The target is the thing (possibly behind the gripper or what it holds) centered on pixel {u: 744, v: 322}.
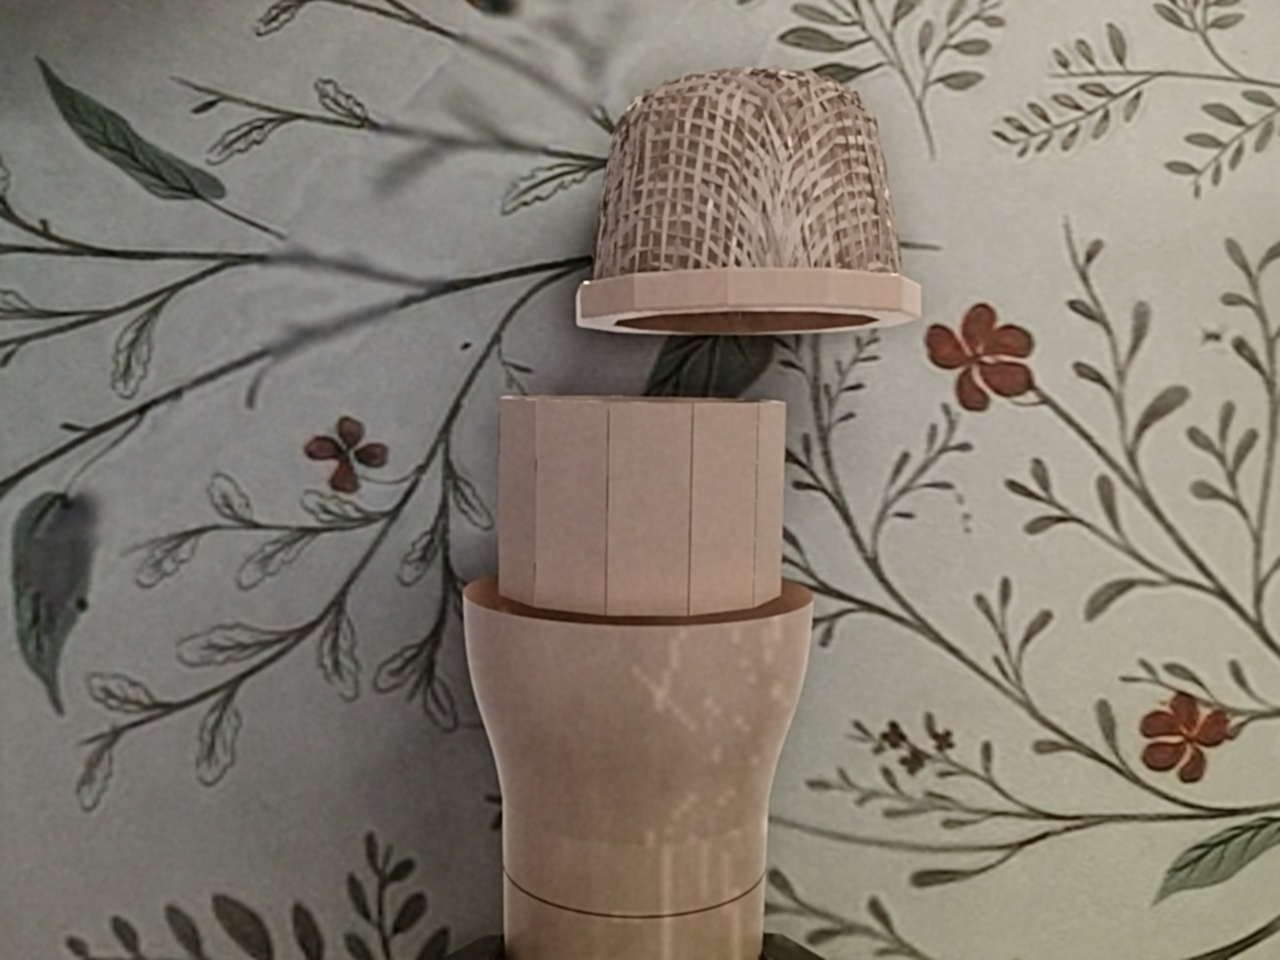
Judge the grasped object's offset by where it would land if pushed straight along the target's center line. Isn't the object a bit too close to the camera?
Yes

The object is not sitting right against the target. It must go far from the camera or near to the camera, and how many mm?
Far from the camera, by 25 mm.

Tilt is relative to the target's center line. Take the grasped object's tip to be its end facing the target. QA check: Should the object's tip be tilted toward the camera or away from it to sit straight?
The tip should be tilted 2° away from the camera.

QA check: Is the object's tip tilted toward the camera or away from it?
The tip is tilted 2° toward the camera.

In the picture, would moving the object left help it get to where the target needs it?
No
